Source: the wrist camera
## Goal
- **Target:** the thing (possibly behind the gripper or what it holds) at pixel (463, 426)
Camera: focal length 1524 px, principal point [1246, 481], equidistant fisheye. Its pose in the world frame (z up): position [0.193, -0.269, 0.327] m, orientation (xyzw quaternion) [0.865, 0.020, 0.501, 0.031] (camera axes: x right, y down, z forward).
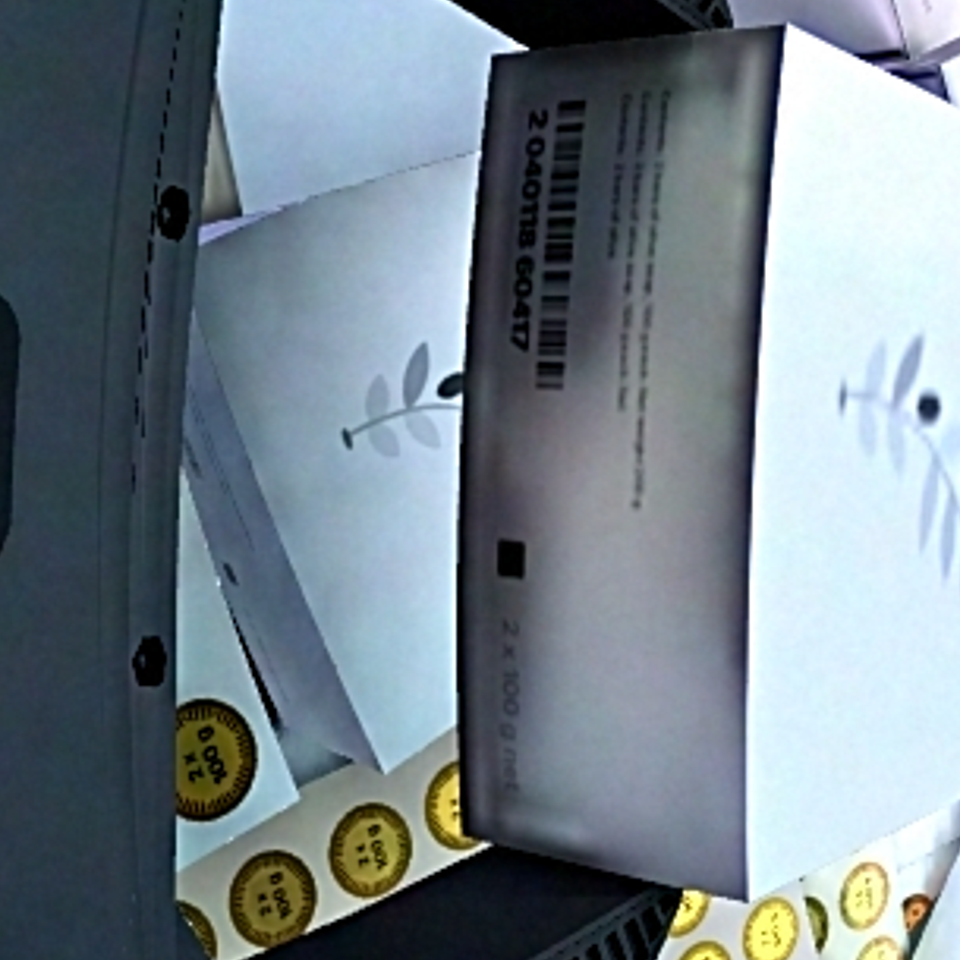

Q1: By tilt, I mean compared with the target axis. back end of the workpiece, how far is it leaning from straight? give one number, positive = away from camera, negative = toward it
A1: +16°
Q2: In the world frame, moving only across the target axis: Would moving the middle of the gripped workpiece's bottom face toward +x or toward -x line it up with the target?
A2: +x
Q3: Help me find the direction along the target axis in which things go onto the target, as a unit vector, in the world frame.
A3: [0.00, 0.00, -1.00]
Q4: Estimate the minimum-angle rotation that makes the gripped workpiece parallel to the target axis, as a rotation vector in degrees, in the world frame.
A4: [1, -16, 0]
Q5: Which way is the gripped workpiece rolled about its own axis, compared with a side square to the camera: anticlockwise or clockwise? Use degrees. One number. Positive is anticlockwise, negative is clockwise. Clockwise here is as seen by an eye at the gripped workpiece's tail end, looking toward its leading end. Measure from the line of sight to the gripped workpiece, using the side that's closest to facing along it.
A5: 2
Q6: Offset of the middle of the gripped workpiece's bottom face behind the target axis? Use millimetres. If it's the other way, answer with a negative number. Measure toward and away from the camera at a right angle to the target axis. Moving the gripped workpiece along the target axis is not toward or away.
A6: -7.2
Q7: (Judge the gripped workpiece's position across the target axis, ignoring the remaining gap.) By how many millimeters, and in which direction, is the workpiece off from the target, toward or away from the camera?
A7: 7.2 mm toward the camera
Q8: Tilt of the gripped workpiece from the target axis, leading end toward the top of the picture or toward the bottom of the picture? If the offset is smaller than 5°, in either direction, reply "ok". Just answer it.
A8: ok
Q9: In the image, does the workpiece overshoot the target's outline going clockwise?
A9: Yes.
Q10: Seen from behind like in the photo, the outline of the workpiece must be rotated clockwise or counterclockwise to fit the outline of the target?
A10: counterclockwise
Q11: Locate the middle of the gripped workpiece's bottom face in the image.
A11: [653, 448]
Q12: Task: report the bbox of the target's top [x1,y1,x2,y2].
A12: [173, 97, 701, 778]
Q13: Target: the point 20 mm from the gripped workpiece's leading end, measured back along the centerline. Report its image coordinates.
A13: [762, 455]
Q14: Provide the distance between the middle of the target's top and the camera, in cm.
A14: 29.9 cm
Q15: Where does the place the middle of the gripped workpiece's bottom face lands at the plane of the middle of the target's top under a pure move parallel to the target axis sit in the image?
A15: [431, 426]
